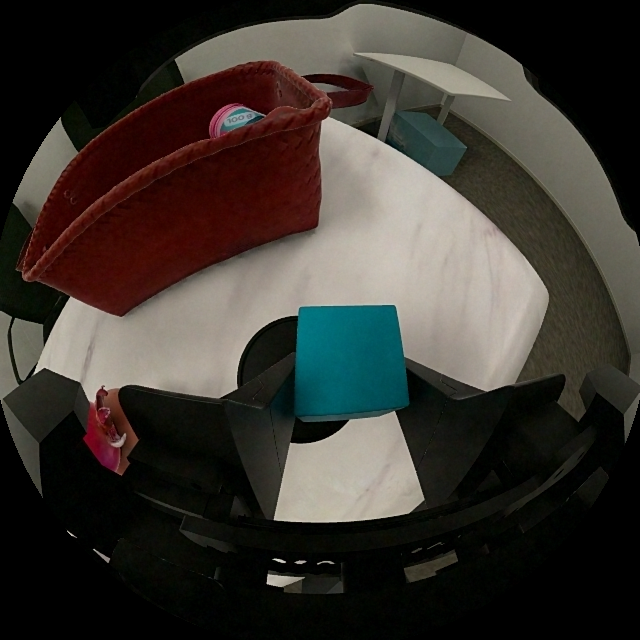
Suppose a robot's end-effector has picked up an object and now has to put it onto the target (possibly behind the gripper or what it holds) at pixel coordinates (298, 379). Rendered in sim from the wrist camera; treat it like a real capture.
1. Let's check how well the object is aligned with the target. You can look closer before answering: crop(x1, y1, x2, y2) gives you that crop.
crop(160, 200, 470, 510)
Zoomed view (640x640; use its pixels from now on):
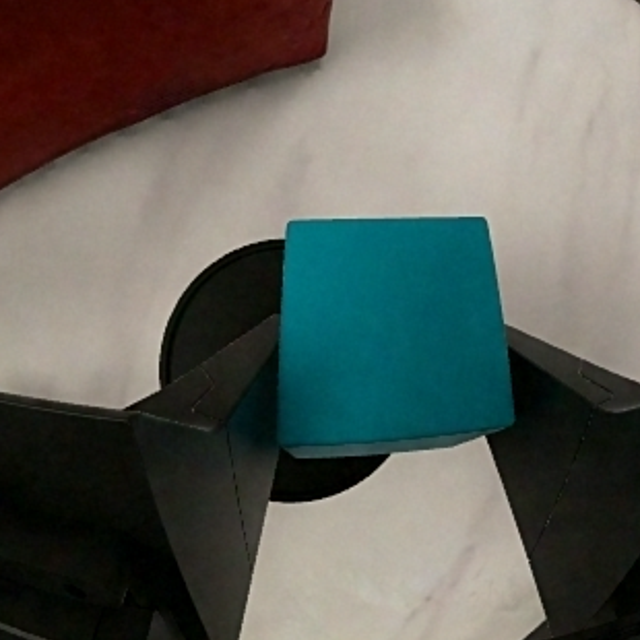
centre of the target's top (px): [285, 369]
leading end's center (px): [375, 372]
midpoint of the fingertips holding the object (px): [371, 336]
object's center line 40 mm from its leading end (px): [402, 317]
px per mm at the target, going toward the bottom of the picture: 3.1
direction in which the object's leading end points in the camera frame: [-0.03, 0.48, 0.87]

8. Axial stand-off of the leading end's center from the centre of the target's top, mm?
Unclear from nearly end-on: about 25 to 41 mm. A look from the side would settle it.
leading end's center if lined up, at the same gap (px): [275, 373]
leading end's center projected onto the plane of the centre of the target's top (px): [363, 369]
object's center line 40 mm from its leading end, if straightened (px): [401, 380]

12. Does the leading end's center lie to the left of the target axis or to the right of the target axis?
right

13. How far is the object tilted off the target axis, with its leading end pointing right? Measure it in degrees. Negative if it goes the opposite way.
-1

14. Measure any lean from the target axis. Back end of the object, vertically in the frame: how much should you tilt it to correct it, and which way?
16°, down

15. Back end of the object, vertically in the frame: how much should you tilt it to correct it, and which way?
16°, down
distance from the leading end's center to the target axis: 25 mm
